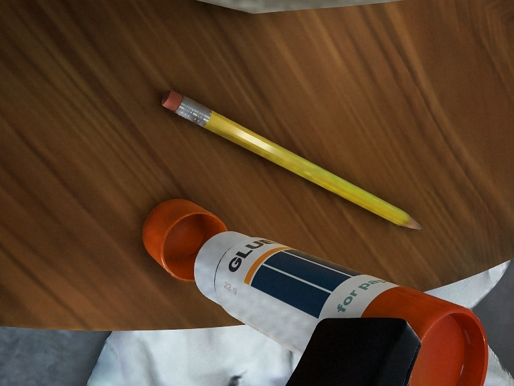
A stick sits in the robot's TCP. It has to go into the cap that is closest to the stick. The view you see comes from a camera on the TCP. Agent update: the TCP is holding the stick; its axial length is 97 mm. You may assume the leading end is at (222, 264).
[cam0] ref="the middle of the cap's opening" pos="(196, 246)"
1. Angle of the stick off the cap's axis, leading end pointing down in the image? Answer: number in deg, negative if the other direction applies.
5
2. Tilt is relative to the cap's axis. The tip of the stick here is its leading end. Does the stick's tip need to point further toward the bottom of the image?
No
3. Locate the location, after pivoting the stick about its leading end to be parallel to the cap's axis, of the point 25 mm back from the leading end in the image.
(256, 288)
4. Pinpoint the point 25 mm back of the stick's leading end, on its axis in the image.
(261, 280)
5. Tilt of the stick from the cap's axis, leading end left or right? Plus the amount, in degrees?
4° left
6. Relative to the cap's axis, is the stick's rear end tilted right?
Yes
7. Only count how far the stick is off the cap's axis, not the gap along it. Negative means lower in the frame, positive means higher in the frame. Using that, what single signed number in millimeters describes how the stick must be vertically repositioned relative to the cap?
+1 mm
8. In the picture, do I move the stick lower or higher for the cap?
Move it higher in the picture.
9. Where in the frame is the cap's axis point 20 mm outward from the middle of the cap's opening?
(218, 262)
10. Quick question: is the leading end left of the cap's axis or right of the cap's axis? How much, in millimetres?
2 mm right
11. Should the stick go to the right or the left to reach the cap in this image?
The left
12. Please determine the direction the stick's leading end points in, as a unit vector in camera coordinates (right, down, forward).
[-0.54, -0.10, 0.84]
